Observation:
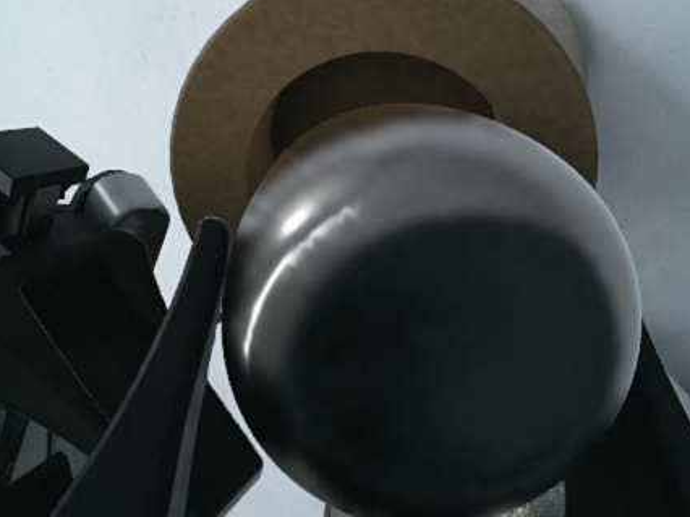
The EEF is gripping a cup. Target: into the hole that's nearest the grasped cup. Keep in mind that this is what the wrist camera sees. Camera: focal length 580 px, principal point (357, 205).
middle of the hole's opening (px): (378, 188)
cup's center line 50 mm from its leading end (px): (422, 309)
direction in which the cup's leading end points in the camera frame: [-0.10, -0.24, 0.97]
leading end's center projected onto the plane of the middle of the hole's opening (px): (384, 215)
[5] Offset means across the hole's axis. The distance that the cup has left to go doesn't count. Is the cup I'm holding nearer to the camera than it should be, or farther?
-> It's farther than it should be.
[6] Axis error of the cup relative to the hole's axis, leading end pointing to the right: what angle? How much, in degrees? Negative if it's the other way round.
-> -9
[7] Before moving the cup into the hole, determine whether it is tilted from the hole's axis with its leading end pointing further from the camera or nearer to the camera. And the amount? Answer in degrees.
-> further, 13 deg
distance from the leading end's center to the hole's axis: 8.7 mm
